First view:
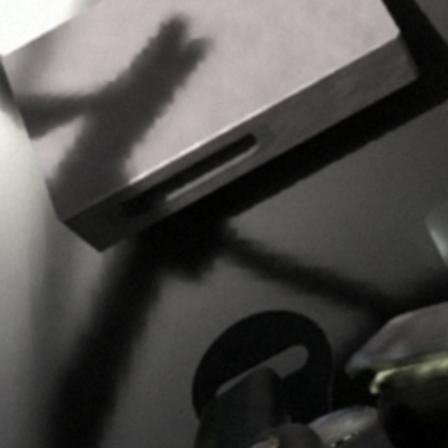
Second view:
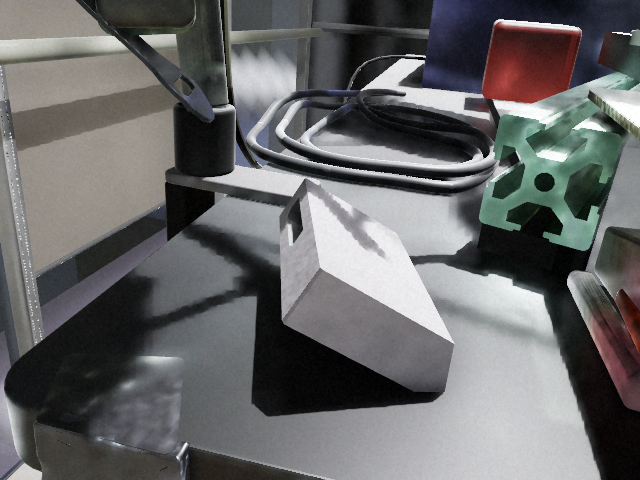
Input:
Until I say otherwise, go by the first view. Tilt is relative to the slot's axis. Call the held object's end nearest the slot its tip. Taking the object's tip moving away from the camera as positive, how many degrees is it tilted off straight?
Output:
15°
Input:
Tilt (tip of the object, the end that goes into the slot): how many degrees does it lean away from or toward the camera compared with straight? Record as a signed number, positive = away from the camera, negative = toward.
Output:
15°
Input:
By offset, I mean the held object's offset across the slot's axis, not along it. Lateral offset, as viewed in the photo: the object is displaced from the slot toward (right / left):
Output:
Left
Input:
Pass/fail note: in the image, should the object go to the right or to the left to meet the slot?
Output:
To the right
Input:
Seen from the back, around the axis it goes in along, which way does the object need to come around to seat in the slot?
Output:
Counterclockwise
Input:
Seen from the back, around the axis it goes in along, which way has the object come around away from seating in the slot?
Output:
Clockwise
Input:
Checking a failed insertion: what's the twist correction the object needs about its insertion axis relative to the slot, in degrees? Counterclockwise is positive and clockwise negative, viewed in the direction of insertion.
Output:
2°
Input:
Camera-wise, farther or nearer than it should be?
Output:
Nearer
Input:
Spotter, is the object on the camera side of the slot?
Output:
Yes
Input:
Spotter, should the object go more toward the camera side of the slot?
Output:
No
